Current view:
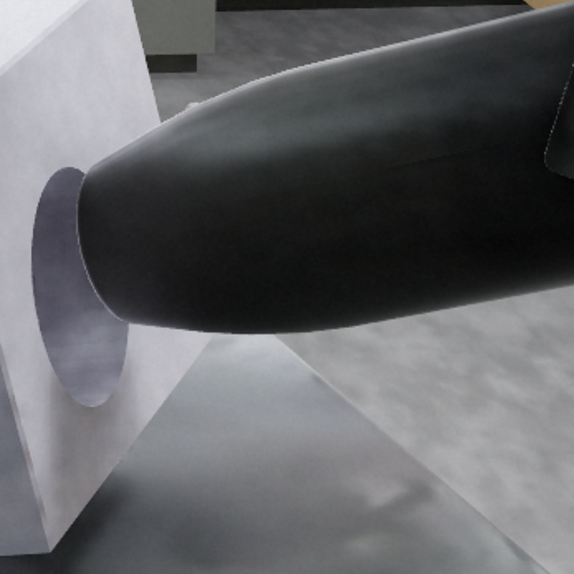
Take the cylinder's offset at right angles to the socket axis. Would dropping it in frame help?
Yes
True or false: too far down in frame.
False
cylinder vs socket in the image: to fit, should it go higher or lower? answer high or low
low
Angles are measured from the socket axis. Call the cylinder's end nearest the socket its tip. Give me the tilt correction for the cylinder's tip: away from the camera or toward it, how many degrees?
Toward the camera, 3°
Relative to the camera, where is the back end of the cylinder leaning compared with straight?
Toward the camera
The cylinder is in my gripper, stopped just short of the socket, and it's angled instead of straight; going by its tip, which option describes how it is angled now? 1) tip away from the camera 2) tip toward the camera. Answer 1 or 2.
1
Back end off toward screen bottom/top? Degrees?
Toward screen top, 5°
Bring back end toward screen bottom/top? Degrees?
Toward screen bottom, 5°
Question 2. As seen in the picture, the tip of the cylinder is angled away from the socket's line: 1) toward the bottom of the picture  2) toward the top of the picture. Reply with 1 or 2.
1
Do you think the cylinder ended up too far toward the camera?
No
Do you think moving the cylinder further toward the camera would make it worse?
No
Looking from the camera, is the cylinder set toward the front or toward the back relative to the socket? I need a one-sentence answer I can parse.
It is set toward the back.
